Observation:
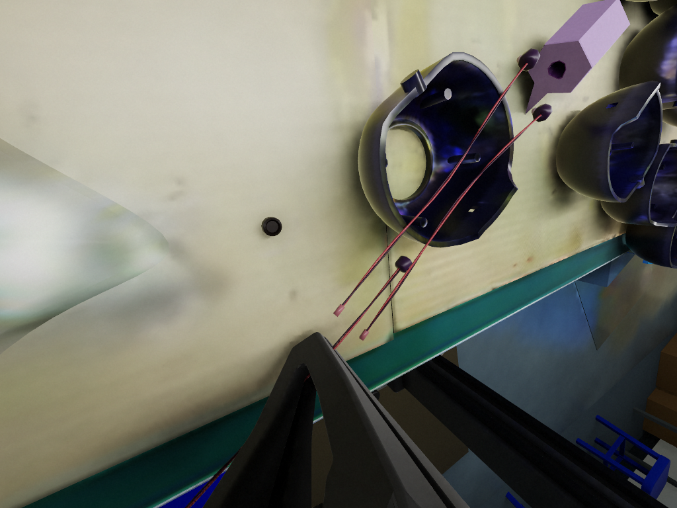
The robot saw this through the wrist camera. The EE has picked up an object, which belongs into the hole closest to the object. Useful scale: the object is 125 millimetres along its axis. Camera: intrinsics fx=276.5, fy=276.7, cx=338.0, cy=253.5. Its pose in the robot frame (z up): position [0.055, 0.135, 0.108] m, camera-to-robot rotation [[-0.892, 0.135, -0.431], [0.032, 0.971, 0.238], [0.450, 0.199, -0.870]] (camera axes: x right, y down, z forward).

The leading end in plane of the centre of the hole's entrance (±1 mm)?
No
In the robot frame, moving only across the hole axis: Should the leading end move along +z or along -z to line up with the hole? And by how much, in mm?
-z, 1.0 mm
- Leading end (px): (407, 259)
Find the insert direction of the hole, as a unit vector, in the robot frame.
[-0.79, -0.62, 0.00]
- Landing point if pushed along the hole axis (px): (563, 85)
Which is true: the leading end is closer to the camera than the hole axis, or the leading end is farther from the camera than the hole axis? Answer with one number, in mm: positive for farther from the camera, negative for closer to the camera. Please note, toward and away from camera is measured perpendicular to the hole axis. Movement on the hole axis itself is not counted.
4.3
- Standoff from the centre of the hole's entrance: 122.5 mm
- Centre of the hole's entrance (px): (557, 69)
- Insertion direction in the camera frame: [0.68, -0.71, 0.19]
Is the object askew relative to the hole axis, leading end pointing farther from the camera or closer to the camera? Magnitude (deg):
Closer, 1 degree
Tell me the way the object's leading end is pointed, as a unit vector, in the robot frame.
[-0.78, -0.63, 0.00]
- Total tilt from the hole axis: 1 degree
